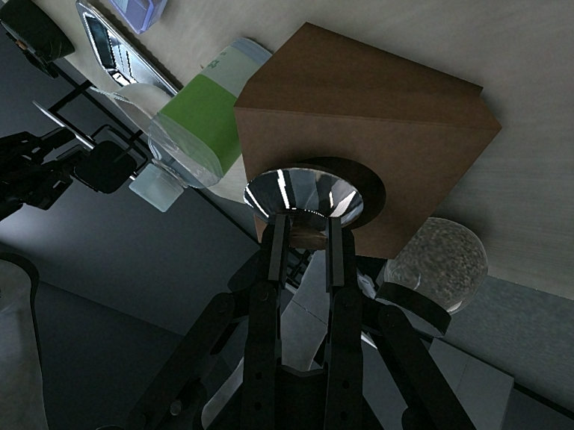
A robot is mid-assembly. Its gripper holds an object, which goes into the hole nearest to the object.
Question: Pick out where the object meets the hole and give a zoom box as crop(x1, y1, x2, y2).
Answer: crop(190, 10, 490, 310)
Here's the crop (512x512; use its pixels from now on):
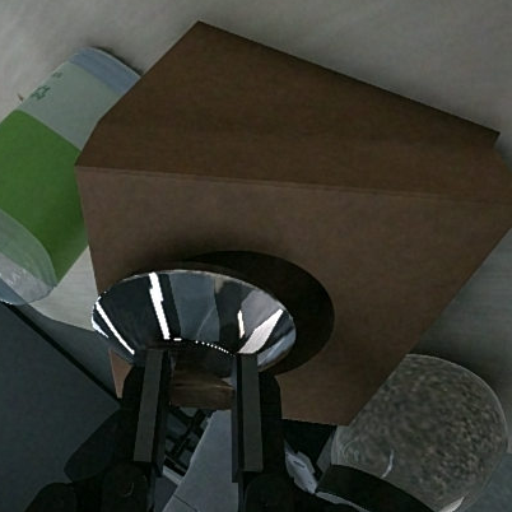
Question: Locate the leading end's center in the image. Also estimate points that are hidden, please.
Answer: (192, 320)
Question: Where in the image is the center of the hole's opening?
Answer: (231, 327)
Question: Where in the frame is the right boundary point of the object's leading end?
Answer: (282, 328)
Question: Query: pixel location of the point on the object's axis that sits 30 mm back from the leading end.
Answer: (184, 388)
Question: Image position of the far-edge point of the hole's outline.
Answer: (223, 379)
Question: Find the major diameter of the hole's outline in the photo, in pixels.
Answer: 197 px
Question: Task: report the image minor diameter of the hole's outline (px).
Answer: 129 px
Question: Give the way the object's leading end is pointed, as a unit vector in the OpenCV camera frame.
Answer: [0.13, -0.87, 0.47]
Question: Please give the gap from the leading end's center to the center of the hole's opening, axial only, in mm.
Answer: 6.1 mm
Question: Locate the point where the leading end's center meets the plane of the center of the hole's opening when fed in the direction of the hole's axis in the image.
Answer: (194, 309)
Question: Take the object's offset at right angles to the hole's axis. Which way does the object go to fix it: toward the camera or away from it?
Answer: Away from the camera, 9.1 mm.
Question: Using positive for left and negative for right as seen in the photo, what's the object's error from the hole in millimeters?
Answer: +16.3 mm
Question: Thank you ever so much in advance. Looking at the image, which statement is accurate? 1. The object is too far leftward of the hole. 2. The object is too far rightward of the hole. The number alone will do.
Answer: 1
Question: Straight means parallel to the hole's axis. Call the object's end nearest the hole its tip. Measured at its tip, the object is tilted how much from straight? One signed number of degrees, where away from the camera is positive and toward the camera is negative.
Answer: -9°
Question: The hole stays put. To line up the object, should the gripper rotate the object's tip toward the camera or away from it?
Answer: Rotate the tip 9° away from the camera.
